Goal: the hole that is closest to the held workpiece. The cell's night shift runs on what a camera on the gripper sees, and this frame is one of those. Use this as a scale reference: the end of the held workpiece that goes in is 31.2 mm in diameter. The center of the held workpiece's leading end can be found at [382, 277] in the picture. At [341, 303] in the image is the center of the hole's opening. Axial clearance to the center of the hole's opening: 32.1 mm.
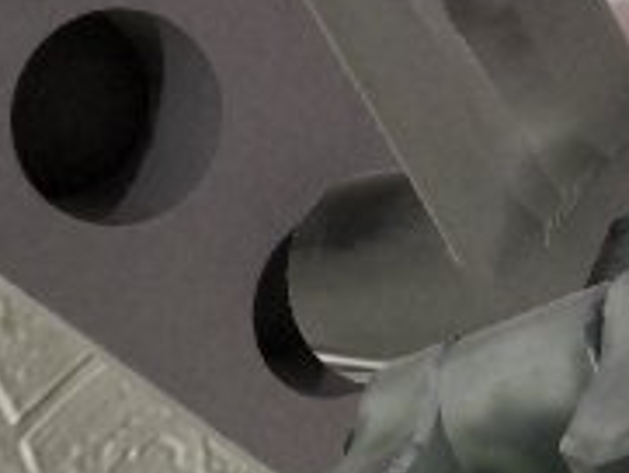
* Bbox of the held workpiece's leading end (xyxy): [285, 171, 470, 384]
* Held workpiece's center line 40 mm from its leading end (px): [544, 271]
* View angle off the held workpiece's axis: 31°
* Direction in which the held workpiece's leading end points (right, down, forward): [-0.62, 0.07, 0.78]
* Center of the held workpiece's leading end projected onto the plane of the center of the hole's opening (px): [277, 241]

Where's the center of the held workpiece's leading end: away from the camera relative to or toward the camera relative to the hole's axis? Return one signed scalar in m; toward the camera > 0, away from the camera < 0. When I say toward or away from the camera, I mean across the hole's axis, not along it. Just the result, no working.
0.0156

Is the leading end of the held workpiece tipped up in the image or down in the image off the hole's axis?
Down

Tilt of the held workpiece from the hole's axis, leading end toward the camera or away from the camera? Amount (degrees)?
Away, 5°

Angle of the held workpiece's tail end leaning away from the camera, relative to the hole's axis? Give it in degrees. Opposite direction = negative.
-5
